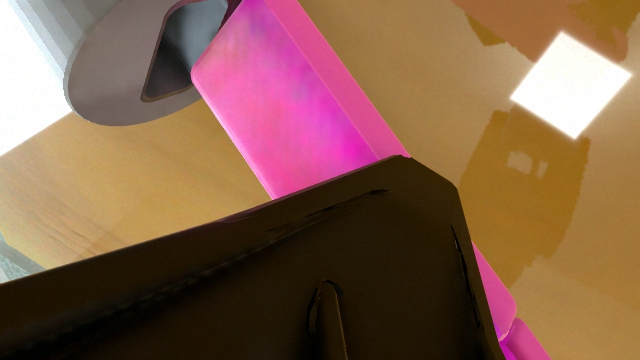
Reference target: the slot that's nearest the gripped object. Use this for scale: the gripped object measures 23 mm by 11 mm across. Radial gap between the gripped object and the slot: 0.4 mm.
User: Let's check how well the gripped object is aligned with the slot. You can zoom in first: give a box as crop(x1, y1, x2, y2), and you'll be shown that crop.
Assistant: crop(90, 0, 370, 280)
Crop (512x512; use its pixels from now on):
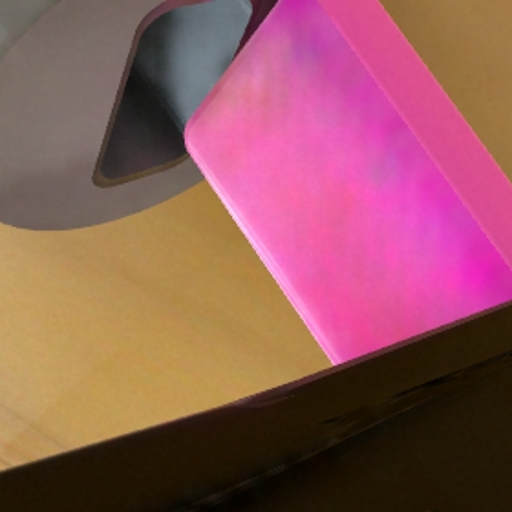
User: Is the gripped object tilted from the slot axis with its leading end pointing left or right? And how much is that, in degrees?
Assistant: 1.5° right
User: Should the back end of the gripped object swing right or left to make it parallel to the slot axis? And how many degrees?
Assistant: 1.5° right
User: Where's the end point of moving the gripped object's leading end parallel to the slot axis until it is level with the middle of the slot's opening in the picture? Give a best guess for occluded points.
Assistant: (250, 38)
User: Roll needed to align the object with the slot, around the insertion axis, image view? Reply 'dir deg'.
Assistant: ccw 15.2
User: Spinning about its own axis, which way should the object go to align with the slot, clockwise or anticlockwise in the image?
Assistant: It should go anticlockwise.
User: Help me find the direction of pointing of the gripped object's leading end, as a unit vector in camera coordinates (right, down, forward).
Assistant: [-0.57, -0.81, 0.11]
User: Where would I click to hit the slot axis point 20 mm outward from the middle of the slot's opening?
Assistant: (291, 259)
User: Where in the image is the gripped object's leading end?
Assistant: (262, 53)
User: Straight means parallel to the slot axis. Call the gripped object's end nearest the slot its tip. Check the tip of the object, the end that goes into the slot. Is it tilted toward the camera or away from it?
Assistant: Toward the camera
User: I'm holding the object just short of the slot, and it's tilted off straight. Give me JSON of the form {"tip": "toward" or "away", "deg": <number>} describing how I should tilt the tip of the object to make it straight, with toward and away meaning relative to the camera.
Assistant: {"tip": "away", "deg": 2.2}
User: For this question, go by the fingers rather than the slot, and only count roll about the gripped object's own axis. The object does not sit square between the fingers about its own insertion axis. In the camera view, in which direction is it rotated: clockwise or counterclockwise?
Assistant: Clockwise
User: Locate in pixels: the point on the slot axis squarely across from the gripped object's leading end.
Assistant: (184, 110)
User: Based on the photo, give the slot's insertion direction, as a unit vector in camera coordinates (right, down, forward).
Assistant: [-0.59, -0.80, 0.15]
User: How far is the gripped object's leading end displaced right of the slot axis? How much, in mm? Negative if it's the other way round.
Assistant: 9
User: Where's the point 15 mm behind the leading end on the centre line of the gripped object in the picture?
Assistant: (350, 179)
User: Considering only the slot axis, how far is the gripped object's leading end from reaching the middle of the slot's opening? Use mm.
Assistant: 2 mm
